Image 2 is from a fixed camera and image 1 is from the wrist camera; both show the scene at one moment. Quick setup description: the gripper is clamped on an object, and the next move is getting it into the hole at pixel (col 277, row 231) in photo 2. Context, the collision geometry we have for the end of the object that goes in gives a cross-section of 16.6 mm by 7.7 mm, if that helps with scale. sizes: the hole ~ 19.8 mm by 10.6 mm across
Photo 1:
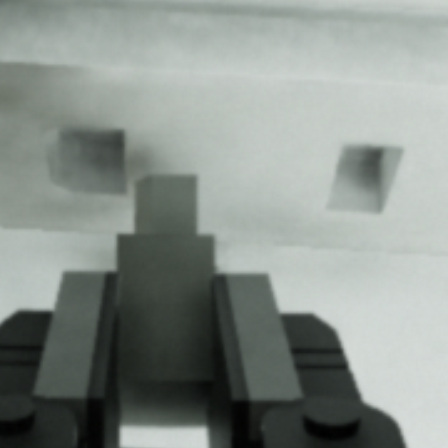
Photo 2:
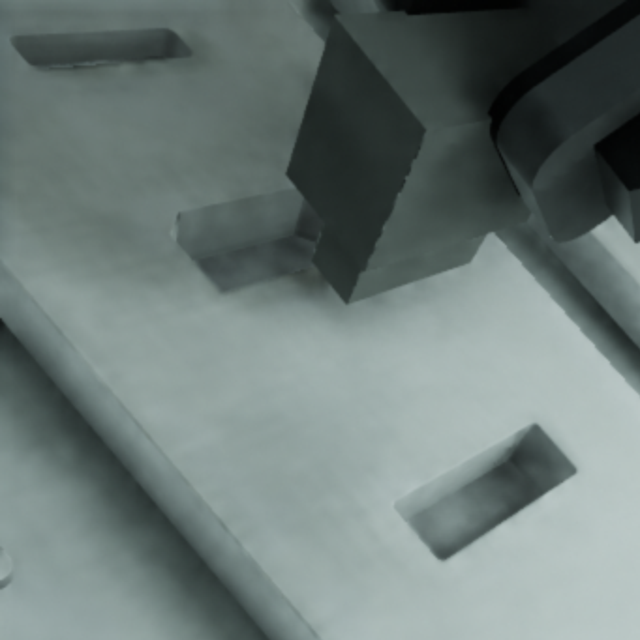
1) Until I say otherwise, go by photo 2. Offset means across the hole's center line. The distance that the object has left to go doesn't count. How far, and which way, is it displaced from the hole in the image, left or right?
11 mm right

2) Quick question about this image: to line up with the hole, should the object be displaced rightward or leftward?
It should be displaced leftward.

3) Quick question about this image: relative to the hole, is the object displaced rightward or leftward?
It's displaced rightward.

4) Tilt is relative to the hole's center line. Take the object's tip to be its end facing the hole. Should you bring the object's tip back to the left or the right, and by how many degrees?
The right, 2°

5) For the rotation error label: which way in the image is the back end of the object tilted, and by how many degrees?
Right, 2°

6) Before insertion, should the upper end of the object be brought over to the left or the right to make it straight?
left

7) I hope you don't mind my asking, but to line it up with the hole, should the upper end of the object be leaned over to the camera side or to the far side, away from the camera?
Far side

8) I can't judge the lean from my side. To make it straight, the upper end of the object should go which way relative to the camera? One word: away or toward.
away

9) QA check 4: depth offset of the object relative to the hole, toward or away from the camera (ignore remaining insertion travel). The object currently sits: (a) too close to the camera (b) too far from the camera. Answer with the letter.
a

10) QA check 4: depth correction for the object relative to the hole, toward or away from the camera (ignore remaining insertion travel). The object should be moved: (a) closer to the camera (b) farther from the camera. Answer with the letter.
b

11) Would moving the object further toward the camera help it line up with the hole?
No
